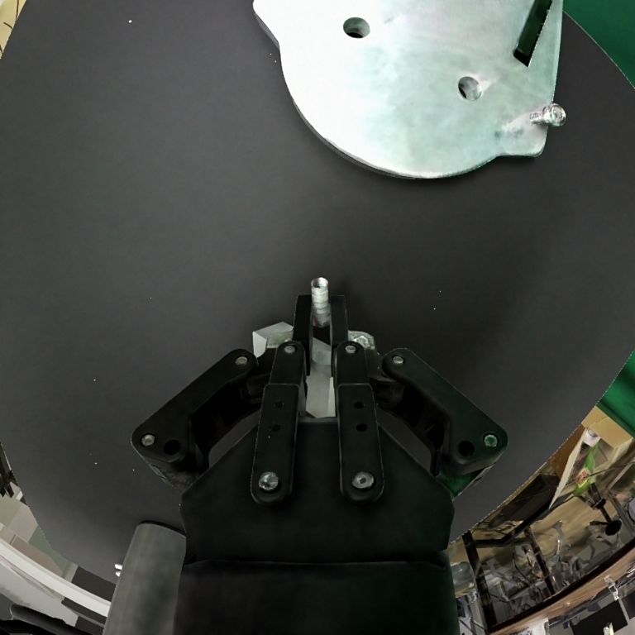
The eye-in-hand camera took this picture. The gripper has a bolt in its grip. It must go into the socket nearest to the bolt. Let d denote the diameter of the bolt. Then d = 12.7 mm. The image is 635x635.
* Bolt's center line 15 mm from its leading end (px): [320, 297]
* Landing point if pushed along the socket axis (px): [319, 355]
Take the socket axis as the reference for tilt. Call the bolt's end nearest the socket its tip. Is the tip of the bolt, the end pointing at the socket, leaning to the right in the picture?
Yes
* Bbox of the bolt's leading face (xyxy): [308, 311, 333, 328]
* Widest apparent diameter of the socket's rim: 27 px
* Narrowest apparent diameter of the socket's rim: 14 px
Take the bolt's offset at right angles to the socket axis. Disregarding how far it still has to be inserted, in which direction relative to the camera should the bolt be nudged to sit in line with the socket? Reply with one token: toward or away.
toward
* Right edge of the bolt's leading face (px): [333, 319]
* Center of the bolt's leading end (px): [321, 319]
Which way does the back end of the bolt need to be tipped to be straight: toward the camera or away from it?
The back end needs to be tipped away from the camera.
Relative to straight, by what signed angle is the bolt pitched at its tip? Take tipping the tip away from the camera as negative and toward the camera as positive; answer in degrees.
-20°
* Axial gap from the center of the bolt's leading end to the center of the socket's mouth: 22 mm
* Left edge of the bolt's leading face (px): [308, 319]
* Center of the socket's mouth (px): [325, 357]
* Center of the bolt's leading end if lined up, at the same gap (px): [327, 321]
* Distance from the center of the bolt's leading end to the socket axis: 4 mm
